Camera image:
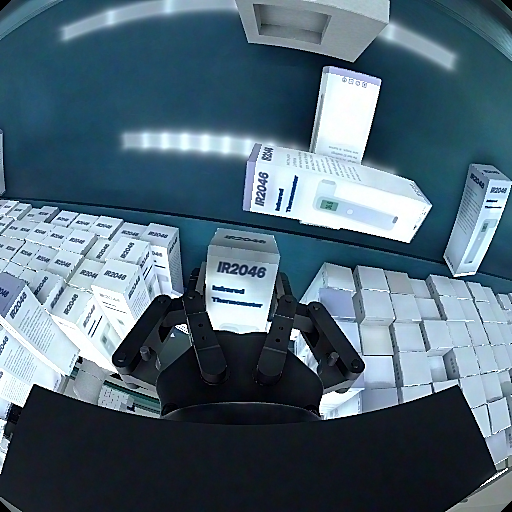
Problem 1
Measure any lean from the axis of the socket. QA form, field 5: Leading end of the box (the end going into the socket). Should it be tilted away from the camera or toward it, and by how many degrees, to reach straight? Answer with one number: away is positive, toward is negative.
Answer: -4°

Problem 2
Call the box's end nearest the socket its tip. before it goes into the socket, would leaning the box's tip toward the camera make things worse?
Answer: no

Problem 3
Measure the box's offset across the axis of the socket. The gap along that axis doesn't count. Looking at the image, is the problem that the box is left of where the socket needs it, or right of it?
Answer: It's left of it.
